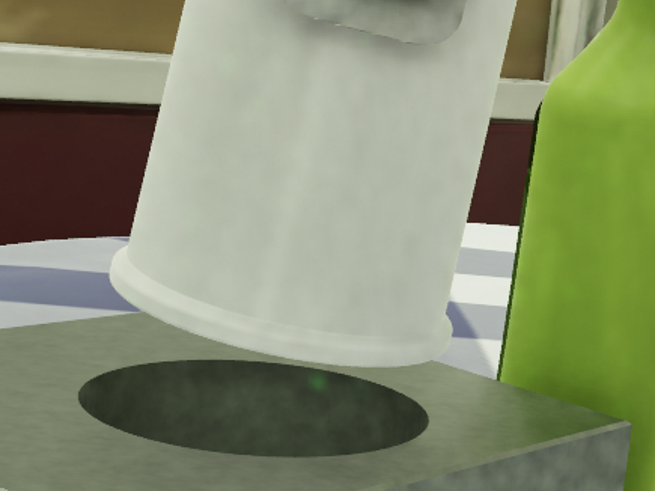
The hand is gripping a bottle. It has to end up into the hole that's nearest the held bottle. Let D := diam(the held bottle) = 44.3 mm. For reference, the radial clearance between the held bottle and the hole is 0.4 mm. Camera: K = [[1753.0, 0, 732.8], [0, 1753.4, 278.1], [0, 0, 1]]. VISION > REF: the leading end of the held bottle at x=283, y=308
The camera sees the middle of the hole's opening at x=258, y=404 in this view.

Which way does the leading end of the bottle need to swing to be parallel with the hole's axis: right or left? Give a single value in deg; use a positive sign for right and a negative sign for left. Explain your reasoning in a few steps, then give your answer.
Leading end at x=283, y=308
30 mm back along its center line: x=334, y=89
If it were straight, that would be at x=306, y=82
The difference has a component of 27.9 px right
At about 8.0 px/mm, that's 27.9 / 8.0 = 3.5 mm
Its rear end leans asin(3.5 / 30) = 7° that way, so its leading end points left
=> 7
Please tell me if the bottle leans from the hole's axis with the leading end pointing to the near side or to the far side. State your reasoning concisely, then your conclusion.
Leading end at x=283, y=308
30 mm back along its center line: x=334, y=89
If it were straight, that would be at x=306, y=82
The difference has a component of 1.0 px to the near side
At about 0.79 px/mm, that's 1.0 / 0.79 = 1.3 mm
Its rear end leans asin(1.3 / 30) = 2° that way, so its leading end points to the far side
=> far side
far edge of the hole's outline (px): x=263, y=361
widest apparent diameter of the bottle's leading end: 346 px
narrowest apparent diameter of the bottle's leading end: 89 px
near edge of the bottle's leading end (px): x=278, y=357
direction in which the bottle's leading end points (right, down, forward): [-0.27, 0.95, 0.19]
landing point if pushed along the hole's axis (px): x=273, y=406
